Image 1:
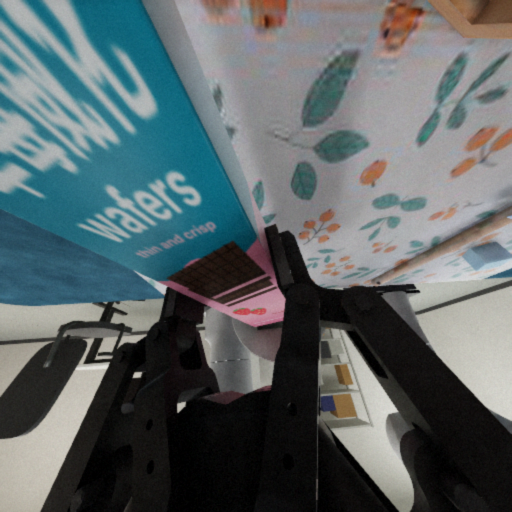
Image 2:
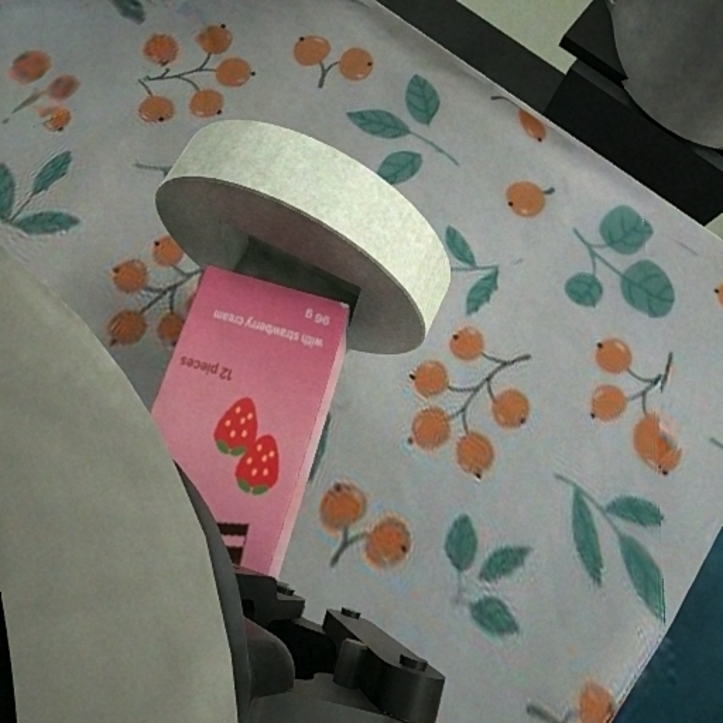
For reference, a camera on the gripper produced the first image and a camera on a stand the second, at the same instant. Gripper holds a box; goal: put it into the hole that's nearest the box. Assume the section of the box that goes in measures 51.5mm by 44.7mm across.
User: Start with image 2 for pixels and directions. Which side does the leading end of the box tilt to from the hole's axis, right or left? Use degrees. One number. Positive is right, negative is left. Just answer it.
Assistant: -9
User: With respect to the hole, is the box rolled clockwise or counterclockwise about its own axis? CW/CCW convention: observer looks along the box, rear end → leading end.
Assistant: Counterclockwise
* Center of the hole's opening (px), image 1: (276, 306)
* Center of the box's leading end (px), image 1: (273, 301)
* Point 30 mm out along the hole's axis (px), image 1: (274, 297)
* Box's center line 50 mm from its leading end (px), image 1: (259, 285)
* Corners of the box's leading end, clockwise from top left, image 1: (250, 289), (290, 277), (302, 316), (254, 327)
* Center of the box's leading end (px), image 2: (283, 306)
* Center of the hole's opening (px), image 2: (289, 280)
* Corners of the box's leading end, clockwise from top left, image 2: (205, 261), (351, 302), (348, 344), (228, 310)
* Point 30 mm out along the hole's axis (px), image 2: (251, 349)
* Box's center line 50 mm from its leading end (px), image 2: (239, 434)
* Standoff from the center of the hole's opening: 9.3 mm
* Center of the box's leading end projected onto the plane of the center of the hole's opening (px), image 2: (294, 286)
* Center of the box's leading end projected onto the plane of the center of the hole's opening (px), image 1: (274, 303)
